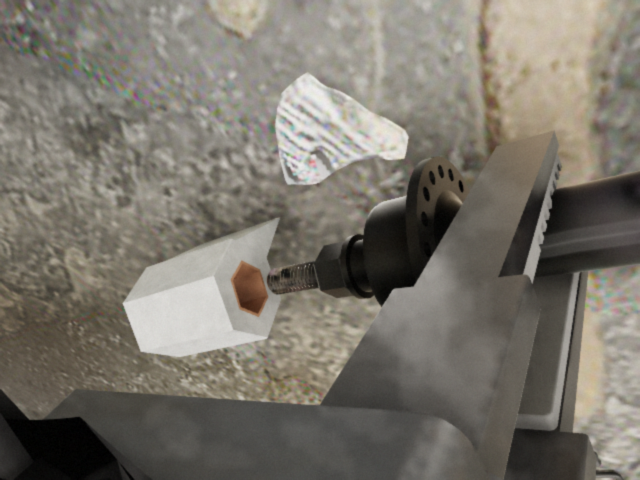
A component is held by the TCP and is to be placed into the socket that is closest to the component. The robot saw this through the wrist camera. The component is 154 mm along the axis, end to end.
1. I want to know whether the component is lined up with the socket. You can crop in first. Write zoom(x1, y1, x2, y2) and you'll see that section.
zoom(200, 160, 450, 410)
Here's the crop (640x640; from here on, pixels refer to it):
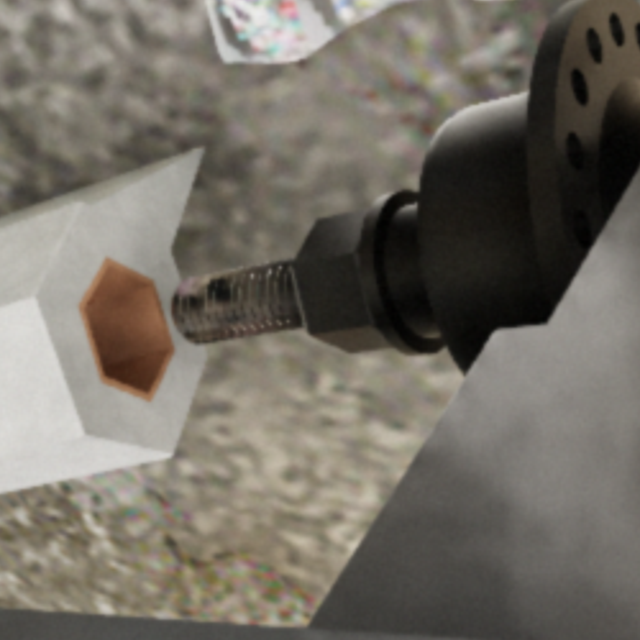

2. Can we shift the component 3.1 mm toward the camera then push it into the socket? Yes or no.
No. Tilt the component's tail end 4° up in the image and 7° away from the camera, pivoting on its leading end. Then make that move, and push it straight in.
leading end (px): [189, 311]
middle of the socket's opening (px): [128, 329]
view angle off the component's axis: 49°
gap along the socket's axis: 6.4 mm
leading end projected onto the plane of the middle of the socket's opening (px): [144, 324]
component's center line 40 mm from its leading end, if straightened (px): [519, 221]
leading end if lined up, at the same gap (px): [174, 316]
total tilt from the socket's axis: 8°
